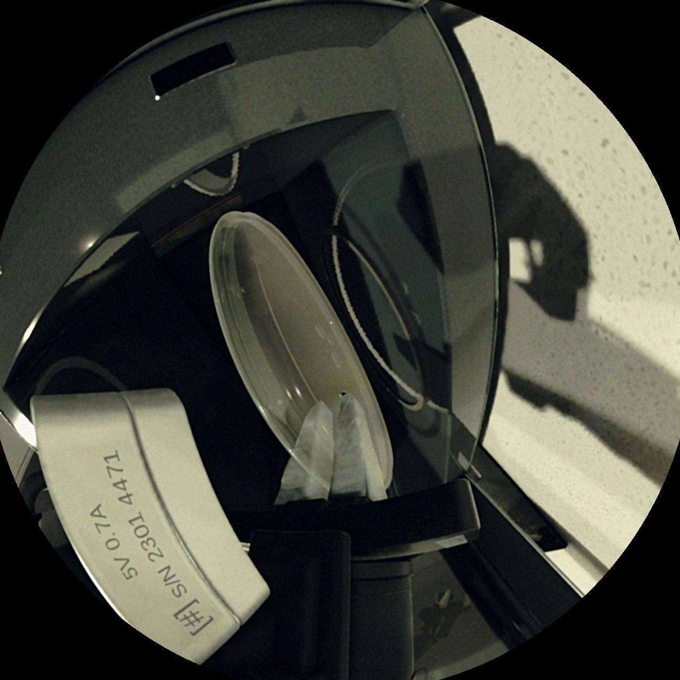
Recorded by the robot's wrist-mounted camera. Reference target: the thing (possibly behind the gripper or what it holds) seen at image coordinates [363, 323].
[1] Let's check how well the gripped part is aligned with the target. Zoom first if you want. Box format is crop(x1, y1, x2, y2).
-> crop(160, 120, 540, 500)
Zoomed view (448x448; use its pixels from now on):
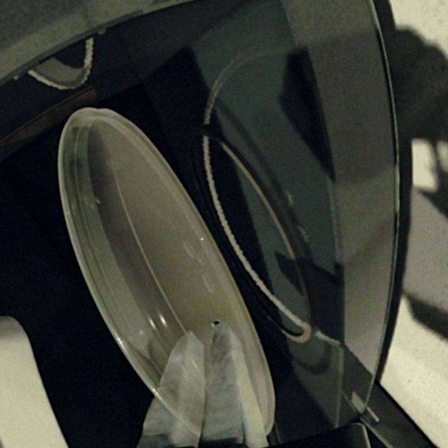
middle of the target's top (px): (240, 239)
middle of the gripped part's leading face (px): (206, 260)
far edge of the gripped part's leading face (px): (220, 252)
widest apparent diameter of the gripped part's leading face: 345 px
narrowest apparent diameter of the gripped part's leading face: 72 px
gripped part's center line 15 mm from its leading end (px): (189, 268)
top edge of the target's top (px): (187, 141)
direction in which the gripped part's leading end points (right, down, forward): [0.88, -0.45, -0.13]
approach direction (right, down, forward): [0.88, -0.46, 0.10]
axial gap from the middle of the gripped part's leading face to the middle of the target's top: 31.7 mm
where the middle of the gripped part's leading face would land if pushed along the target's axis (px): (241, 241)
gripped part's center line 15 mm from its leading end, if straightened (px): (189, 269)
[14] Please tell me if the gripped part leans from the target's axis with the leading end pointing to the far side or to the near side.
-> near side
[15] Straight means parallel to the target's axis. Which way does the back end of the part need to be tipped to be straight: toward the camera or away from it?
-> The back end needs to be tipped toward the camera.
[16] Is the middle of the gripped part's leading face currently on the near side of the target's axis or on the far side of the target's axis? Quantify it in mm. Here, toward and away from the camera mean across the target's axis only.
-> Hard to tell from this view: probably between 3.0 mm to the near side and 13.0 mm to the far side. A closer look or another angle would help.
